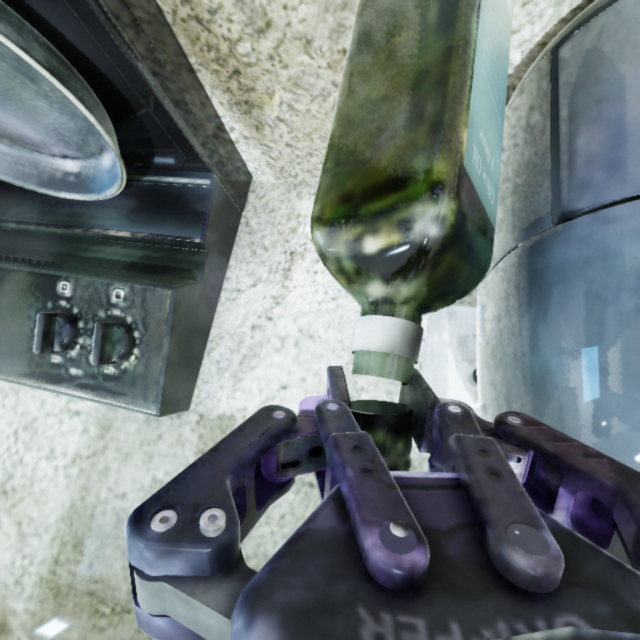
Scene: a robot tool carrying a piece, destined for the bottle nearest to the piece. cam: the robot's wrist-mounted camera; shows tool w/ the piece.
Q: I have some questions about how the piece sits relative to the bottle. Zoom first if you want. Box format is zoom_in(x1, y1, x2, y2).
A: zoom_in(320, 360, 450, 490)
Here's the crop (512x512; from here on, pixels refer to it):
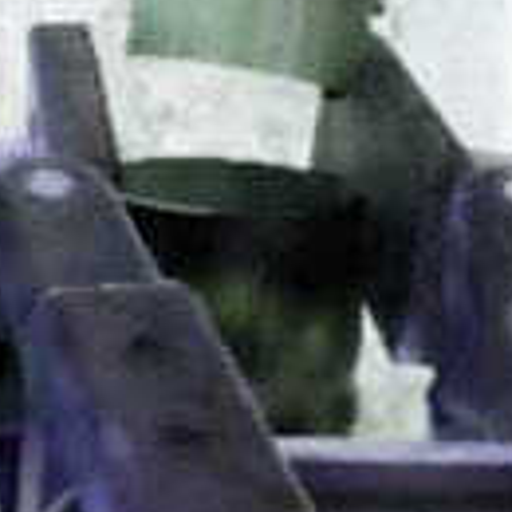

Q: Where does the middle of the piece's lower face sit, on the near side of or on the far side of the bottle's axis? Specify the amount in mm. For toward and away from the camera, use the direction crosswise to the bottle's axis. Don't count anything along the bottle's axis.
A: Can't tell exactly from this view: probably between 12 mm to the near side and 8 mm to the far side. I'd look again from closer, or from another side.

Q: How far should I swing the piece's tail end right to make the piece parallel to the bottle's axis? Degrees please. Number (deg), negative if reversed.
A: -6.8

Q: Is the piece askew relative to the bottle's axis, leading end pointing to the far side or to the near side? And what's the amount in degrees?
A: 12.9° to the near side

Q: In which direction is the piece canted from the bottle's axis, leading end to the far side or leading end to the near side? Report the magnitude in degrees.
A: 12.9° to the near side

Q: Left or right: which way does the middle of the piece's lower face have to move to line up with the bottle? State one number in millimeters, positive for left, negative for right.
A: 0
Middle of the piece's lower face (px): (222, 182)
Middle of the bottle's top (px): (239, 81)
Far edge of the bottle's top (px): (237, 91)
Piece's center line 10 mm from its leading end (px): (219, 274)
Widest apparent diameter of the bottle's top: 242 px
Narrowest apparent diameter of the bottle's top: 23 px
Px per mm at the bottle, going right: 8.8
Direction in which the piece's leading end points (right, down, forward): [0.04, -1.00, 0.03]
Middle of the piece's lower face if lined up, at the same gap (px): (223, 184)
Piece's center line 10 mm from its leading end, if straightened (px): (207, 276)
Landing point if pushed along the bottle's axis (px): (238, 75)
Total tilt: 14.5°
